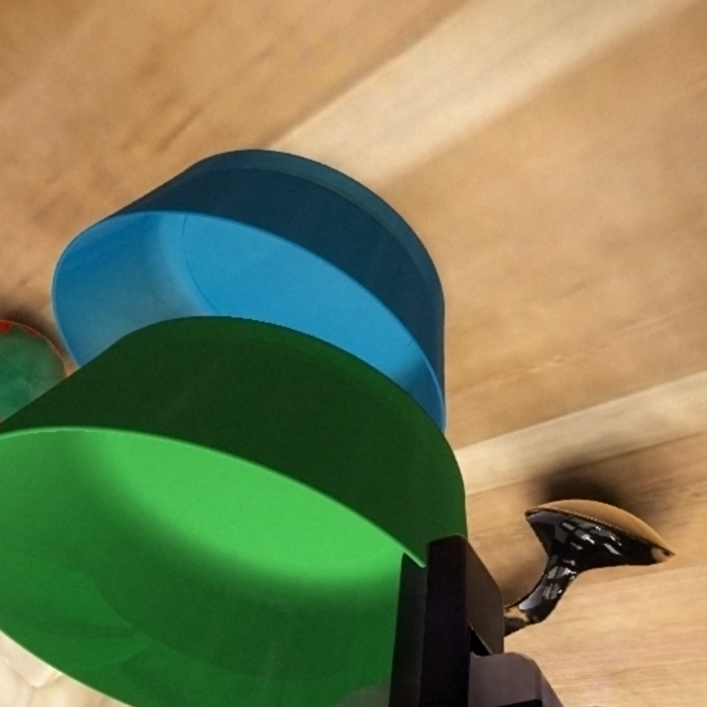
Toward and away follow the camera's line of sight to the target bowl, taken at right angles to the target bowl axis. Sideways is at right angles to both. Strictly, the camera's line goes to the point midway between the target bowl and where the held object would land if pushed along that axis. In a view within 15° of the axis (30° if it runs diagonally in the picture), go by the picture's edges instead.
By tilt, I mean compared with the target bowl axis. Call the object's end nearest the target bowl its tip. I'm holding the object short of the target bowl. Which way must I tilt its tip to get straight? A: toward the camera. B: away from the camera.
A
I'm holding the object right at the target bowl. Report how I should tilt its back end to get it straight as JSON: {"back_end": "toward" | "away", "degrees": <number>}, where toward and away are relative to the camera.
{"back_end": "away", "degrees": 6}
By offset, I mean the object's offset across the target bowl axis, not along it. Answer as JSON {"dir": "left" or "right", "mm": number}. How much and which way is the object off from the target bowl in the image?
{"dir": "right", "mm": 17}
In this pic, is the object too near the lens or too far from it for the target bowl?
Too near
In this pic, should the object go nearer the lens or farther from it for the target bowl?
Farther
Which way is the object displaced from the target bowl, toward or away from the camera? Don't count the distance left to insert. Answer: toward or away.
toward
